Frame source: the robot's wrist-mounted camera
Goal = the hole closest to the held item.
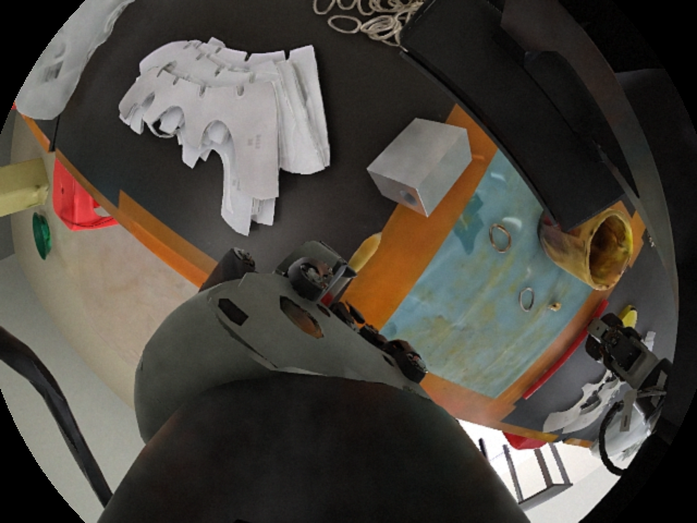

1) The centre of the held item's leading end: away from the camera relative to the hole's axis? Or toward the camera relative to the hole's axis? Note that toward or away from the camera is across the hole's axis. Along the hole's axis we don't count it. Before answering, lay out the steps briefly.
Leading end at [381, 232], hole at [408, 198]
Gap along the axis ≈ 26.4 mm
Pushed straight in, it lands at [406, 201]
Its miss has a component of 4.0 px away from the camera
Scale that way ≈ 0.56 px/mm
Offset = 4.0 / 0.56 = 7.1 mm
=> away

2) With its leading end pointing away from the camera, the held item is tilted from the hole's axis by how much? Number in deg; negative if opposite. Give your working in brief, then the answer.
If it were straight, the held item would be seen about 78° from end-on
It's seen about 74° from end-on
Its rear end leans 78 - 74 = 4° toward the camera, so its leading end points away from the camera
=> 4
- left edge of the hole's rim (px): [400, 191]
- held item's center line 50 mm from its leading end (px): [329, 294]
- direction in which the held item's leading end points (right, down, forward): [0.63, -0.77, 0.10]
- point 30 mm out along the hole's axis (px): [378, 234]
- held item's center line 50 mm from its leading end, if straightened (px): [329, 293]
